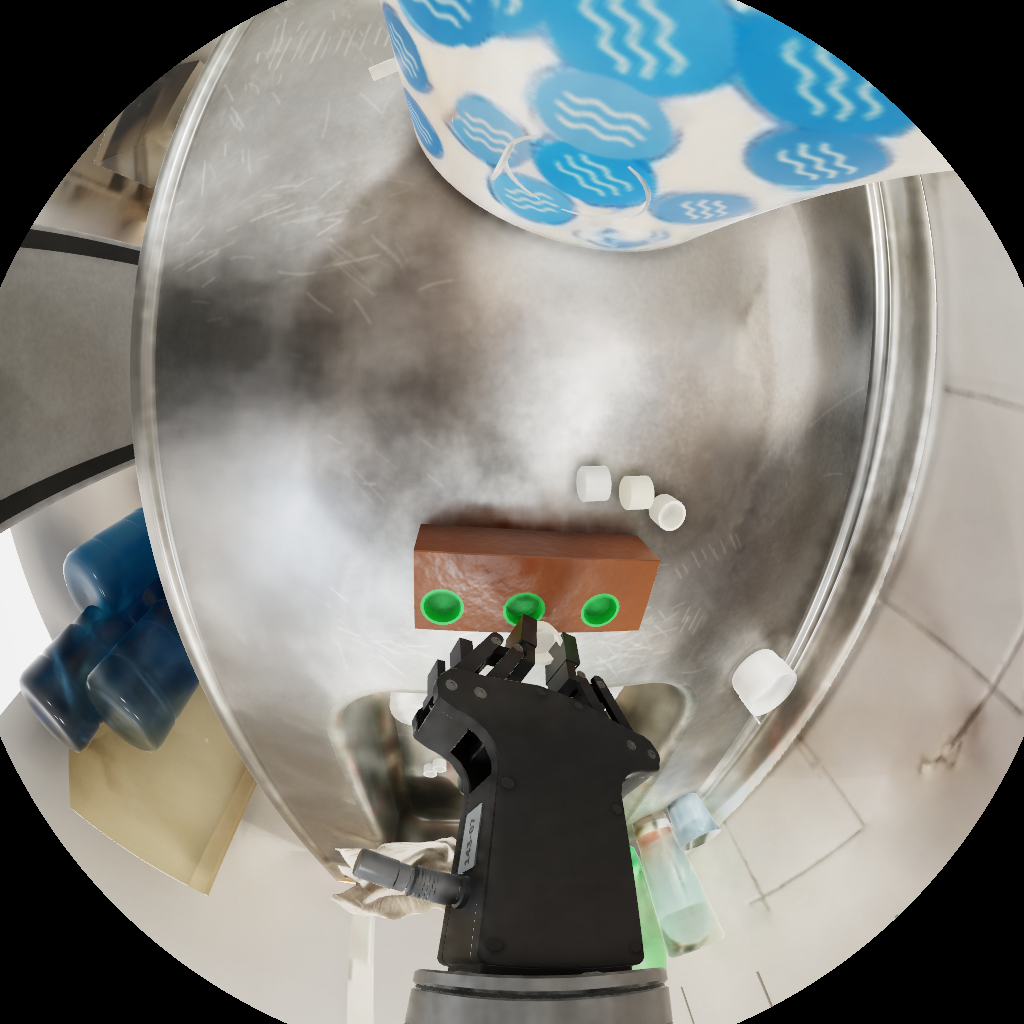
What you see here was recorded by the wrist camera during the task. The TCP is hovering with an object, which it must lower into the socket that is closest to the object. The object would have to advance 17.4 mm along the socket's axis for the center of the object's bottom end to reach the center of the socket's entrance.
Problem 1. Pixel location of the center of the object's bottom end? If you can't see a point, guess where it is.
(538, 638)
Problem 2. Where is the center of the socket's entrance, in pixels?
(524, 610)
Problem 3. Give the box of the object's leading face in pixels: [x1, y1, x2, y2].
[519, 620, 556, 655]
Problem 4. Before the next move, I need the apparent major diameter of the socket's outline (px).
37
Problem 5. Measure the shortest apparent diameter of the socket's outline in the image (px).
29
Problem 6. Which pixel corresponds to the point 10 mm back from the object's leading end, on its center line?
(542, 644)
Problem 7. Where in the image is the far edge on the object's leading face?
(543, 654)
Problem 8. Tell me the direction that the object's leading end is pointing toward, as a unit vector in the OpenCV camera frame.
[-0.12, 0.03, 0.99]
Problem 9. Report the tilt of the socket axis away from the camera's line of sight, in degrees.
36.2
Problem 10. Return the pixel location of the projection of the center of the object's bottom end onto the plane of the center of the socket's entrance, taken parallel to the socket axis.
(532, 618)
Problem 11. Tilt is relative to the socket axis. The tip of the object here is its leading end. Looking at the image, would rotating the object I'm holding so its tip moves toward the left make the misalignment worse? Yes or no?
Yes
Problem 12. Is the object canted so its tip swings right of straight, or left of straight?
Left
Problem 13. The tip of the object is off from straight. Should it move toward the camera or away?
toward
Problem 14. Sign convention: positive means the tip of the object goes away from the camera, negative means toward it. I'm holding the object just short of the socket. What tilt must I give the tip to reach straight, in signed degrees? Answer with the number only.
-21.4
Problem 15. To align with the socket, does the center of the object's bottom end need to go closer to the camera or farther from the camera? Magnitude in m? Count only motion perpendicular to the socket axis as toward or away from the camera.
0.0063 m closer
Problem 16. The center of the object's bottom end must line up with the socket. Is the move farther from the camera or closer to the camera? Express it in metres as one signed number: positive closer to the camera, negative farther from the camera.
+0.0063
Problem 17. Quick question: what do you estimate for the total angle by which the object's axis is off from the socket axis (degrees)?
22.2
